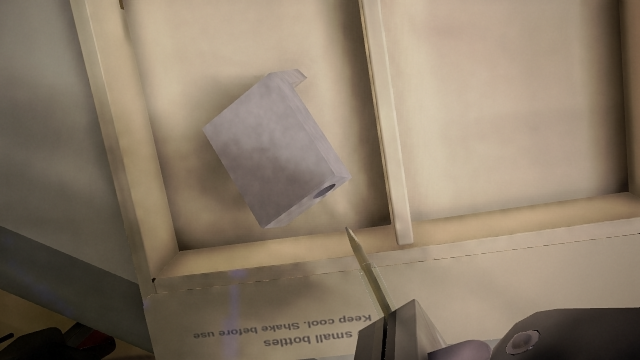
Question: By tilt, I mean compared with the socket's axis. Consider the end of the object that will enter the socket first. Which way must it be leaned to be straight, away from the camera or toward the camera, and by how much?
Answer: Toward the camera, 27°
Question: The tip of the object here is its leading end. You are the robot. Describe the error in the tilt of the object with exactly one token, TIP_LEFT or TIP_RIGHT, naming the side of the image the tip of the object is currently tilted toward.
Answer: TIP_RIGHT
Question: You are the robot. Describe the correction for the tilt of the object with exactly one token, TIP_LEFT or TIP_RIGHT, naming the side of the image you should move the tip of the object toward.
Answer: TIP_LEFT
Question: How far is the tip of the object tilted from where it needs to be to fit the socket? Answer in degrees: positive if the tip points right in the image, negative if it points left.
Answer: +6°
